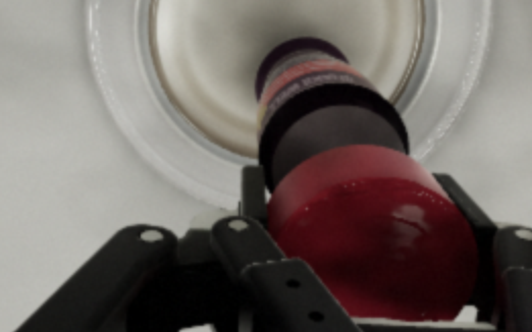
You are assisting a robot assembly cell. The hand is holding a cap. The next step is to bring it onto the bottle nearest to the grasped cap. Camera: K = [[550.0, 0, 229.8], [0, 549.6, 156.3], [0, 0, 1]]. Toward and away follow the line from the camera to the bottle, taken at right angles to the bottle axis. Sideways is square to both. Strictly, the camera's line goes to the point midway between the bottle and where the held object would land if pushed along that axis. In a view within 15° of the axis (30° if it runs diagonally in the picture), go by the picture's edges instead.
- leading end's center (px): (354, 231)
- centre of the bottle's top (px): (338, 169)
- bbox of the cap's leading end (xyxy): [261, 144, 448, 307]
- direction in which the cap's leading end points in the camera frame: [0.02, -0.37, 0.93]
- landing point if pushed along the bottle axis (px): (336, 183)
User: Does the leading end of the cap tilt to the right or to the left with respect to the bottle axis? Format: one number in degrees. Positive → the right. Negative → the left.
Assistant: 0
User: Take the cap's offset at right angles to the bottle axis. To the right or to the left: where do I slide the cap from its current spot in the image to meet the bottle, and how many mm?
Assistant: To the right, 2 mm
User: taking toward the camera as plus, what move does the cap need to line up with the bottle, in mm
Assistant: +4 mm
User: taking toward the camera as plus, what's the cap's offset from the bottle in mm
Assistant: -4 mm
